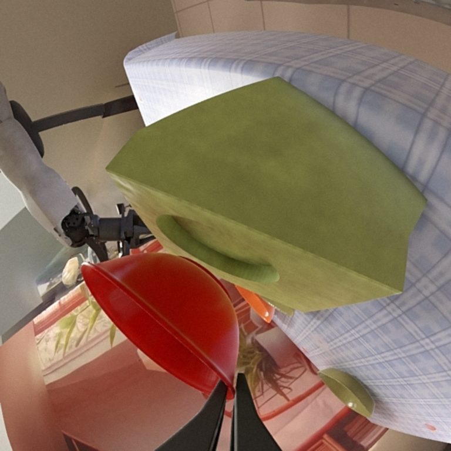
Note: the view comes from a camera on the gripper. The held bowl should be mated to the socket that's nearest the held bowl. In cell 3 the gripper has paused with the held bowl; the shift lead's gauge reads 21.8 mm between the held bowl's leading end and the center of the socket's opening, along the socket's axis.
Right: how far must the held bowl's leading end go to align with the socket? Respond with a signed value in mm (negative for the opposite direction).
0.7

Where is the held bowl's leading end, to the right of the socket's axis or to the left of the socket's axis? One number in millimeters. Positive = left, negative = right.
0.7

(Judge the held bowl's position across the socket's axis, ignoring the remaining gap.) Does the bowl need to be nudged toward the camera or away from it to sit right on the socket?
Toward it

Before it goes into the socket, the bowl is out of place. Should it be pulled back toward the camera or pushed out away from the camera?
Pulled back

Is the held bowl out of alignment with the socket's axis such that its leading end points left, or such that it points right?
Right

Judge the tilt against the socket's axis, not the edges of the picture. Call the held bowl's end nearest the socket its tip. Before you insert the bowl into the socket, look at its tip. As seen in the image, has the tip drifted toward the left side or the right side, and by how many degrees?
The right side, 13 degrees

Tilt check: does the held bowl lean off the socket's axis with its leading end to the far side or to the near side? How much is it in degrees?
25° to the far side

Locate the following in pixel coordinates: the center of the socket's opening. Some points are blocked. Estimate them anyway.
(214, 254)

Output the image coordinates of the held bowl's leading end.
(196, 288)

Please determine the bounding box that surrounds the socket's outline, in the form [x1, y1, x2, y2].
[155, 214, 279, 283]

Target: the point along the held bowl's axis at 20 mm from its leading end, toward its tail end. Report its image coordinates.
(177, 310)

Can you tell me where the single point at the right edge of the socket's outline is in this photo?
(274, 282)

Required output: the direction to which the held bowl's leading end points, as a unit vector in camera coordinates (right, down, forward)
[0.51, -0.50, 0.70]

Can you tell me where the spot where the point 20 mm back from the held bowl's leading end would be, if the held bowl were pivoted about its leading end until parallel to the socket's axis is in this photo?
(182, 315)
